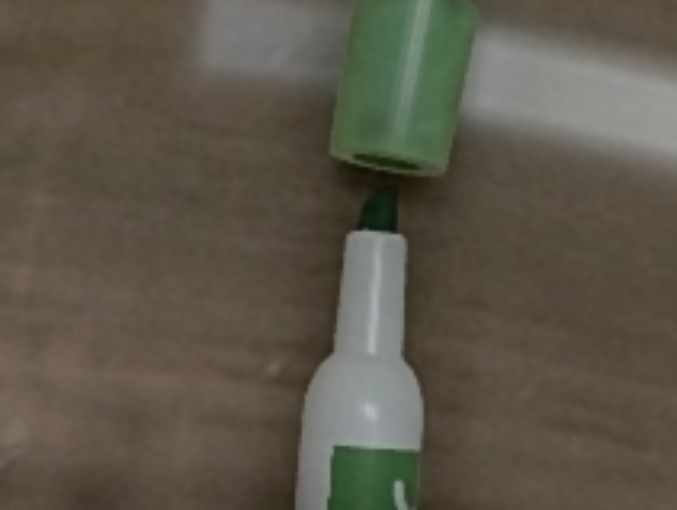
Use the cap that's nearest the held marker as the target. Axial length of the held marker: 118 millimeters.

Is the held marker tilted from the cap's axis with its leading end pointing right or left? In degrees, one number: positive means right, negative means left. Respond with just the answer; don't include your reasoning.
-6
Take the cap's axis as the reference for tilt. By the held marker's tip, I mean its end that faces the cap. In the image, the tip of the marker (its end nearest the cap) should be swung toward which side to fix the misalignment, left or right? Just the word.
right
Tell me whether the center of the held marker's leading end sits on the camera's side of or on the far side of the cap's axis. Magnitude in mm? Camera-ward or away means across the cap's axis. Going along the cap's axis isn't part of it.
Unclear from this view: probably between 9.0 mm to the camera's side and 4.0 mm to the far side. I'd look again from closer, or from another side.
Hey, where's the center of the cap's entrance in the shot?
(387, 162)
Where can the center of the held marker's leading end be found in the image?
(386, 187)
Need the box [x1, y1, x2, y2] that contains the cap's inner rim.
[351, 154, 422, 170]
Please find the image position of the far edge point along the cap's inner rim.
(386, 167)
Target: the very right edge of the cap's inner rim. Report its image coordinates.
(422, 169)
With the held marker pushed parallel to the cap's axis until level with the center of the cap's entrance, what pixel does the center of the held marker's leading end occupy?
(390, 165)
